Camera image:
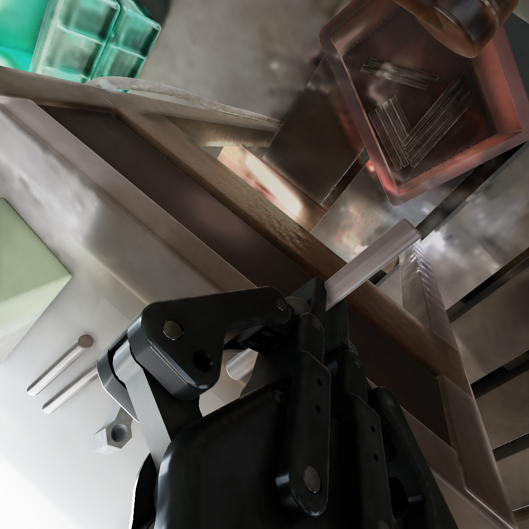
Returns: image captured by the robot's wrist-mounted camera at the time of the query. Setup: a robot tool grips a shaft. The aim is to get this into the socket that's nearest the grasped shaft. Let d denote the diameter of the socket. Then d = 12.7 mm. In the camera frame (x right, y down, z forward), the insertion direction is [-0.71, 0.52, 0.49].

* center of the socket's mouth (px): [119, 432]
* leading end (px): [233, 371]
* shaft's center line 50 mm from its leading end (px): [294, 321]
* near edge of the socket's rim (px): [111, 437]
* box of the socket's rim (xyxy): [110, 423, 127, 442]
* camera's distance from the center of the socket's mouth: 29.1 cm
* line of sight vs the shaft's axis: 55°
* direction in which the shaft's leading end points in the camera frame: [-0.70, 0.64, 0.32]
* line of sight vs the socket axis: 27°
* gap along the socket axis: 0.1262 m
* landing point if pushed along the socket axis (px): [128, 426]
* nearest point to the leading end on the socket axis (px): [225, 377]
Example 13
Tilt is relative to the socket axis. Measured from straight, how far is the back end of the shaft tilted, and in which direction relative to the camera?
8°, away from the camera
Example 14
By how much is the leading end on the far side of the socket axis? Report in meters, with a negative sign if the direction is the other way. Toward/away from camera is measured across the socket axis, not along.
0.0079
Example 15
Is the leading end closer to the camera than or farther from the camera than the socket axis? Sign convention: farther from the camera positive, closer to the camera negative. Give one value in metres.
0.0079
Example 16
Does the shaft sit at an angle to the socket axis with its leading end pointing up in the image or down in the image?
down
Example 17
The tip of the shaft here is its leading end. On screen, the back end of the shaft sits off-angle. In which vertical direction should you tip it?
Down
